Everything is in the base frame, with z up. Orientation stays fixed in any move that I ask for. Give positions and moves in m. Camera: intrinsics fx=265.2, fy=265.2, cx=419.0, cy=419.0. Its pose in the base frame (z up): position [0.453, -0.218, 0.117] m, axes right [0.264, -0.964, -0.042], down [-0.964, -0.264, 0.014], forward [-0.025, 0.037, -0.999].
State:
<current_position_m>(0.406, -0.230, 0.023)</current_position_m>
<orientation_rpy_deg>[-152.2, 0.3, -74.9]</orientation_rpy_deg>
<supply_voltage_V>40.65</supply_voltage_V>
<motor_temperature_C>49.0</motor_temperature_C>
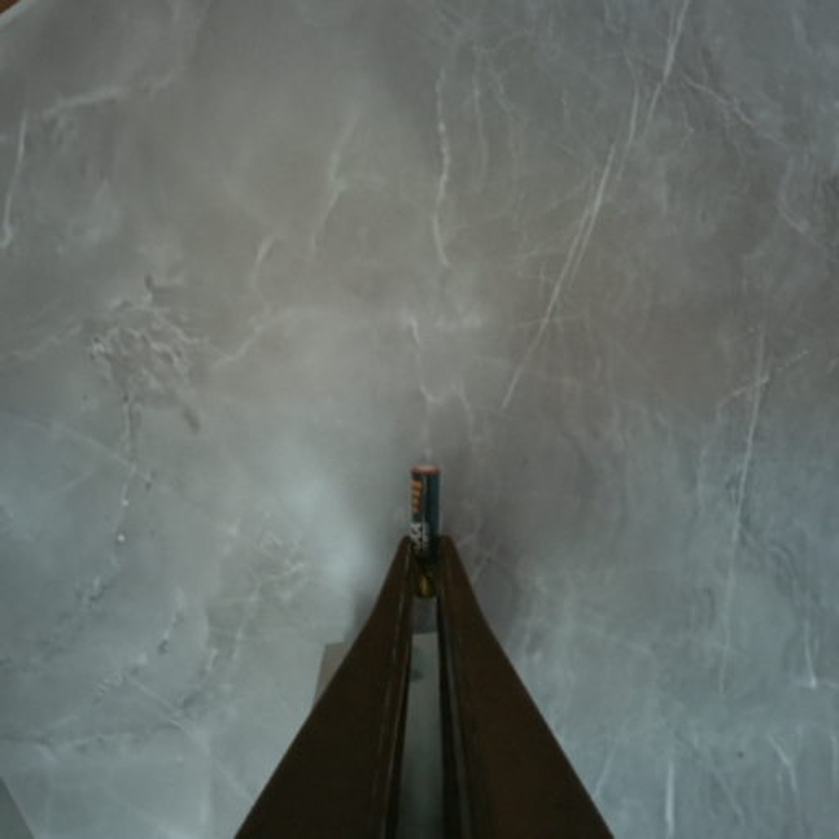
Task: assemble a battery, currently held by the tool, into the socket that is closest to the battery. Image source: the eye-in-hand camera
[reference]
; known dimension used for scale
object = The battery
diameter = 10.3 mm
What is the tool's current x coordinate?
0.406 m
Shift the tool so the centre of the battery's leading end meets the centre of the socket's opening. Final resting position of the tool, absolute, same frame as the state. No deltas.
(0.378, -0.232, 0.021)
